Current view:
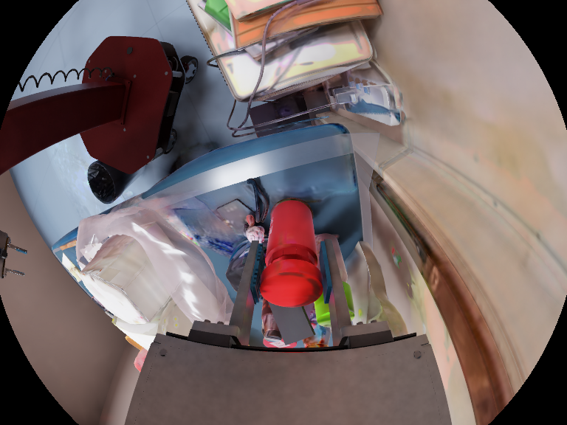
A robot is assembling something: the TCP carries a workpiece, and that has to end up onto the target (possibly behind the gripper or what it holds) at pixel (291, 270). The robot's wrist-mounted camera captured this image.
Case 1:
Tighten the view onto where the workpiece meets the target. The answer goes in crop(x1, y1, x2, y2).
crop(240, 210, 340, 310)
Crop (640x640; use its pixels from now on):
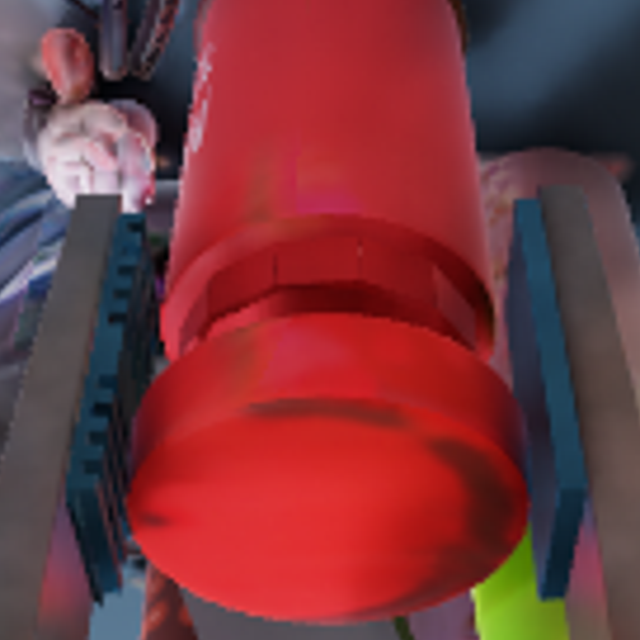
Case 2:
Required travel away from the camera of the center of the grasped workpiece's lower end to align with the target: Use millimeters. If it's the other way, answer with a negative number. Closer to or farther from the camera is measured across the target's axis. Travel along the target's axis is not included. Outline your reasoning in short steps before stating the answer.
Leading end at (329, 445), target at (329, 389)
Gap along the axis ≈ 17.4 mm
Pushed straight on, it lands at (330, 341)
Its miss has a component of 47.6 px towards the camera
Scale that way ≈ 5.08 px/mm
Offset = 47.6 / 5.08 = 9.4 mm
=> 9.4
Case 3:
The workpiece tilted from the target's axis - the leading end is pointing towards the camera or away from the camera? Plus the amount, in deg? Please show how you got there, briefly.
If it were straight, the workpiece would be seen about 51° from end-on
It's seen about 52° from end-on
Its back end leans 52 - 51 = 1° away from the camera, so its leading end points towards the camera
=> Towards, 1 deg
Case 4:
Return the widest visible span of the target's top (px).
302 px
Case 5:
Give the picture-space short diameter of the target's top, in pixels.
199 px
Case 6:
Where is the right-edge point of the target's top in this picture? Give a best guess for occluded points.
(481, 388)
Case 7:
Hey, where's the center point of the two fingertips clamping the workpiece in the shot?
(330, 261)
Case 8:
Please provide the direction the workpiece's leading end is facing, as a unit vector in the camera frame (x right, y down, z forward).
[0.04, -0.54, 0.84]
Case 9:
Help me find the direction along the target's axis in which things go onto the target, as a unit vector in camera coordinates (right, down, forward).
[0.04, -0.53, 0.85]
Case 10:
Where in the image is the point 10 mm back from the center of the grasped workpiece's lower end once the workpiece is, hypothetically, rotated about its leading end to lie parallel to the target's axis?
(328, 511)
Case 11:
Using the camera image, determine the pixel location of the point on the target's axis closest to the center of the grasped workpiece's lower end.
(328, 491)
